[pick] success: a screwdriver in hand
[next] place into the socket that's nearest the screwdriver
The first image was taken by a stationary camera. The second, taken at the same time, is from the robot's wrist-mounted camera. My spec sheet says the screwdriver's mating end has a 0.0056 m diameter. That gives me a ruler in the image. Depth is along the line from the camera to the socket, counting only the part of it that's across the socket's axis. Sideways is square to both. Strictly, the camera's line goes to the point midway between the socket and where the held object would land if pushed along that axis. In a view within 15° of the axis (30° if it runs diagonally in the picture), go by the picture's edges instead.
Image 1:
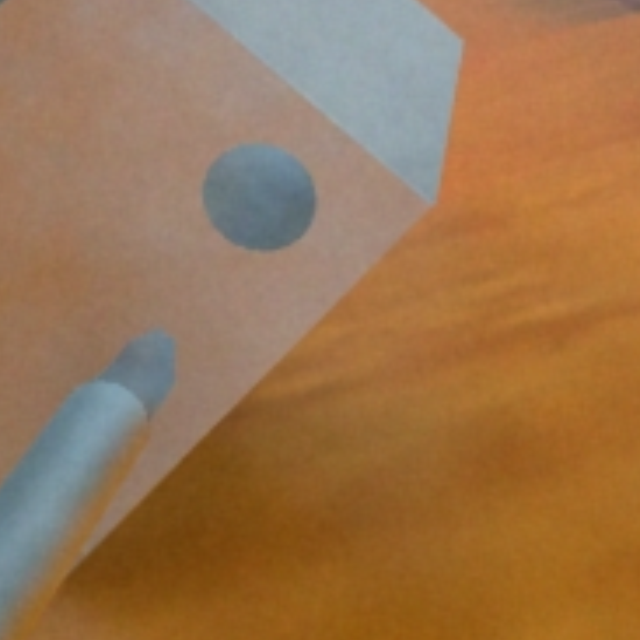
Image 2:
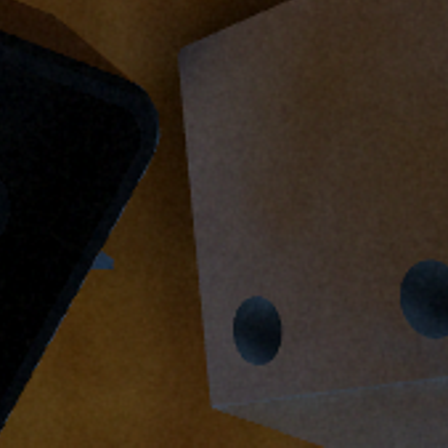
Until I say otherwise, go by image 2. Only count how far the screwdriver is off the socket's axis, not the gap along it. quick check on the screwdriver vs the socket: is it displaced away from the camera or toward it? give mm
toward the camera, 1.7 mm
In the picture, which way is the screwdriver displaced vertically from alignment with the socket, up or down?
Up
